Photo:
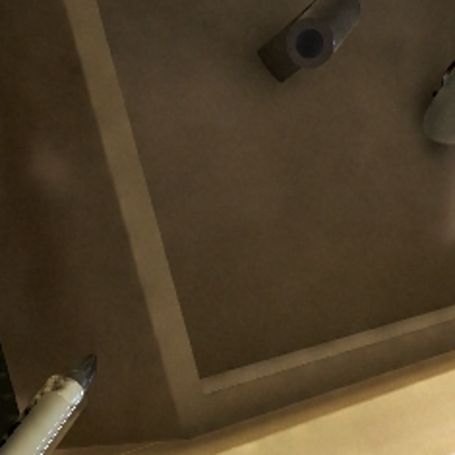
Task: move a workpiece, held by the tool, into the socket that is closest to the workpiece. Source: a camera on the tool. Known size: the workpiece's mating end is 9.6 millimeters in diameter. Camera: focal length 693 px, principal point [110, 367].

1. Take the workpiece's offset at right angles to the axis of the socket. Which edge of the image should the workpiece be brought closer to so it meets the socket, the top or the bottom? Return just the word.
top
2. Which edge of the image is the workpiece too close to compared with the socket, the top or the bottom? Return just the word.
bottom
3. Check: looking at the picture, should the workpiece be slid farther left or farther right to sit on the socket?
Farther left
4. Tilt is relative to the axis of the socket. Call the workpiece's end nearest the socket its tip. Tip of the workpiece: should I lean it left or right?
Right.
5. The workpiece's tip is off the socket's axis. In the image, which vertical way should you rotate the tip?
Up
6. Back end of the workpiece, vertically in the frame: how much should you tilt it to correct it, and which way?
3°, down
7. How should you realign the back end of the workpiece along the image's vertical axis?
Tilt it down
